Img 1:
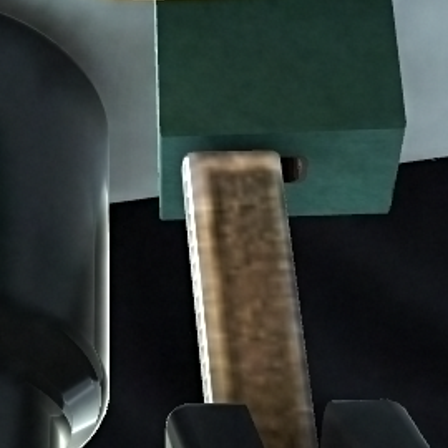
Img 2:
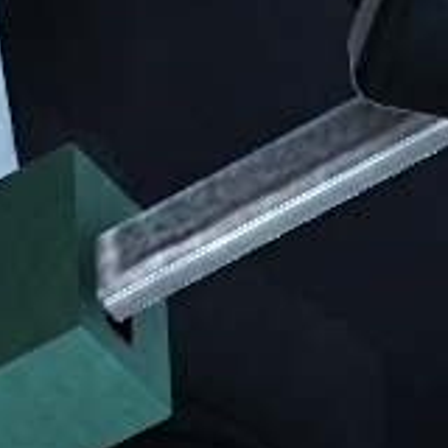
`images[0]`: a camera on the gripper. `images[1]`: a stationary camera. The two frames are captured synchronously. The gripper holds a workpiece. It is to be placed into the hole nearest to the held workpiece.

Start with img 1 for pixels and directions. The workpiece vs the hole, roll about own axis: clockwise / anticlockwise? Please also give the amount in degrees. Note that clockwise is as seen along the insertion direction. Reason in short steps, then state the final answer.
Across its leading end, its midline runs from (181, 159) to (278, 156)
Matched to the hole, that would run from (181, 161) to (278, 154)
So it's rolled about 4° clockwise
So: 4° clockwise
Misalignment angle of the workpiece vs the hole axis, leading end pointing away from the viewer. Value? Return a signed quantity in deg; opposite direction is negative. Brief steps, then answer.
If it were straight, the workpiece would be seen about 53° from end-on
It's seen about 55° from end-on
Its tail end leans 55 - 53 = 2° away from the viewer, so its leading end points toward the viewer
So: -2
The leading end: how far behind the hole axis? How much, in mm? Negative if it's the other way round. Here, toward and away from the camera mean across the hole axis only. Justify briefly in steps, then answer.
Img 1: leading end at (229, 157), hole at (248, 171)
Img 2: leading end at (103, 281), hole at (117, 294)
Let g be the gap along the axis, d the offset away from img 1's camera, and s the offset to the right in img 1
s ≈ -2.0 mm
In img 1 it looks -1.6 mm out along the axis: 0.8 g + 0.59 d = -1.6
In img 2 it looks -1.8 mm across the axis (down is positive): 0.72 d - 0.7 s = -1.8
Solving: g = 1.3 mm, d = -4.4 mm
So: -4.4
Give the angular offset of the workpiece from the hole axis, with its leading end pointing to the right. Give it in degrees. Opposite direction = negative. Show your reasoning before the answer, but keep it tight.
Leading end at (229, 157)
30 mm back along its center line: (256, 397)
If it were straight, that would be at (241, 394)
The difference has a component of 14.7 px to the right
At about 9.99 px/mm, that's 14.7 / 9.99 = 1.5 mm
Its tail end leans asin(1.5 / 30) = 3° that way, so its leading end points to the left
So: -3
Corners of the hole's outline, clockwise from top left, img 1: (196, 160), (302, 156), (299, 182), (196, 185)
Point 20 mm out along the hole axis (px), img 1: (257, 322)
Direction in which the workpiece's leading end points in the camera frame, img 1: [0.00, -0.87, 0.49]
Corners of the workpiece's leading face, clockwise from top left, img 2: (91, 235), (112, 259), (115, 327), (93, 303)
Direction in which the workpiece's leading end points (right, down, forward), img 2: [-0.84, 0.44, 0.33]
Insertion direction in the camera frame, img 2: [-0.83, 0.41, 0.38]
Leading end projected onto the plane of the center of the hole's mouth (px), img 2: (93, 286)
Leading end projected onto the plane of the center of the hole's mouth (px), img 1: (229, 149)
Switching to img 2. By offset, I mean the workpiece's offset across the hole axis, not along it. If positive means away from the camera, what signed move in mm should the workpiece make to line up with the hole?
+4.5 mm
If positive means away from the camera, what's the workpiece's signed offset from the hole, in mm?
-4.5 mm
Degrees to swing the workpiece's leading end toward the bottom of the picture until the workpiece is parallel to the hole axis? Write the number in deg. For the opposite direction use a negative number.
-1
